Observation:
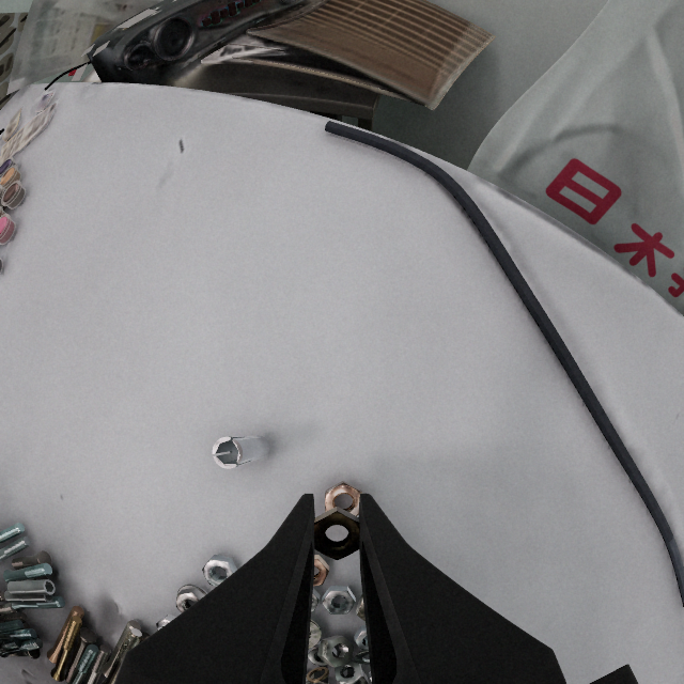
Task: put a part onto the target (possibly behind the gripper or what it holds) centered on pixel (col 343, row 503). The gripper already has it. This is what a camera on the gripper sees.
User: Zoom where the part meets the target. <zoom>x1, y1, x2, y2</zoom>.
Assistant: <zoom>280, 450, 390, 560</zoom>
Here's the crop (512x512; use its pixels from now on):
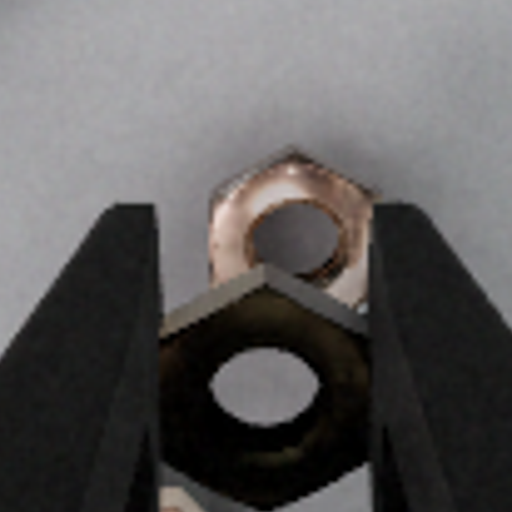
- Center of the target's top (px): (297, 248)
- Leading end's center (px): (264, 372)
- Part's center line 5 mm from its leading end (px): (265, 394)
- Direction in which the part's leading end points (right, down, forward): [-0.02, 0.22, 0.97]
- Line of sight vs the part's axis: 18.0°
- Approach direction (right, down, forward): [-0.02, 0.25, 0.97]
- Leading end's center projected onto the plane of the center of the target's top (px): (263, 266)
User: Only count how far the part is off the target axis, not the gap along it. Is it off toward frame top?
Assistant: No
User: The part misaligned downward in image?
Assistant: Yes
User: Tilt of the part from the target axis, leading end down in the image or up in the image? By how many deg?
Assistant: 1.5° up
